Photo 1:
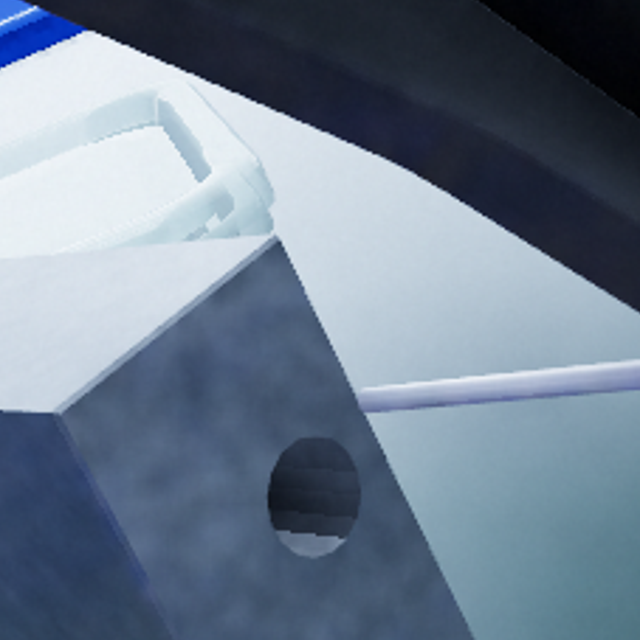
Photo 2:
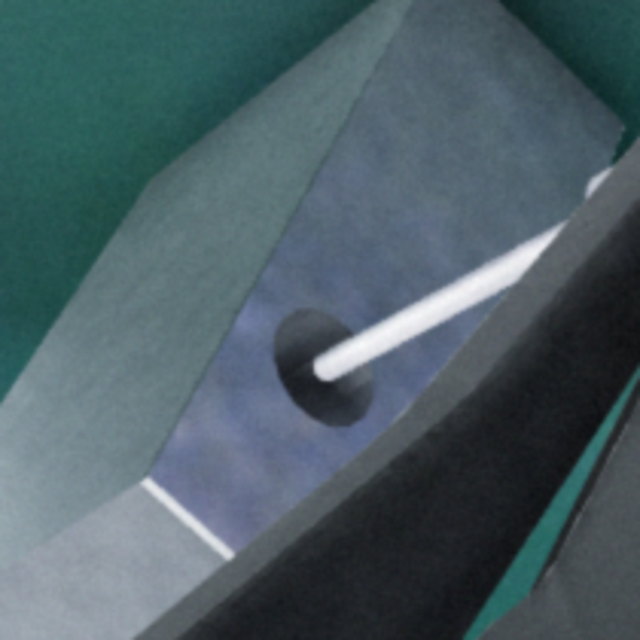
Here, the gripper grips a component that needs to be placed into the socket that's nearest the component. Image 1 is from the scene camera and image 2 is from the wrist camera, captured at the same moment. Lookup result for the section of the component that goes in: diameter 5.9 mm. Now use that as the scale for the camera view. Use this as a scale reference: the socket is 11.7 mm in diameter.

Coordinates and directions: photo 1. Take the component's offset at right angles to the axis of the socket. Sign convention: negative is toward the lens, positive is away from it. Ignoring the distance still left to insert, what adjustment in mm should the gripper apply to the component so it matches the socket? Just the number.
2.4
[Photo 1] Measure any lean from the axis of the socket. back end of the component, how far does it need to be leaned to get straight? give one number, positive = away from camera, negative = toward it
+3°
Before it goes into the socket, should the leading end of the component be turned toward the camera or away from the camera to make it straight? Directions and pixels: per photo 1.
toward
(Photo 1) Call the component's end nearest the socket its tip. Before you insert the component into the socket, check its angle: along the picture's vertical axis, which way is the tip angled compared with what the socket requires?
Down
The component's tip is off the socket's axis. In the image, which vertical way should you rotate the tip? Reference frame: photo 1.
Up
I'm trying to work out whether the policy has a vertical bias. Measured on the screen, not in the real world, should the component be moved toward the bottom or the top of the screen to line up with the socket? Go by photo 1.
Bottom
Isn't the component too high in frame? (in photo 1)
Yes
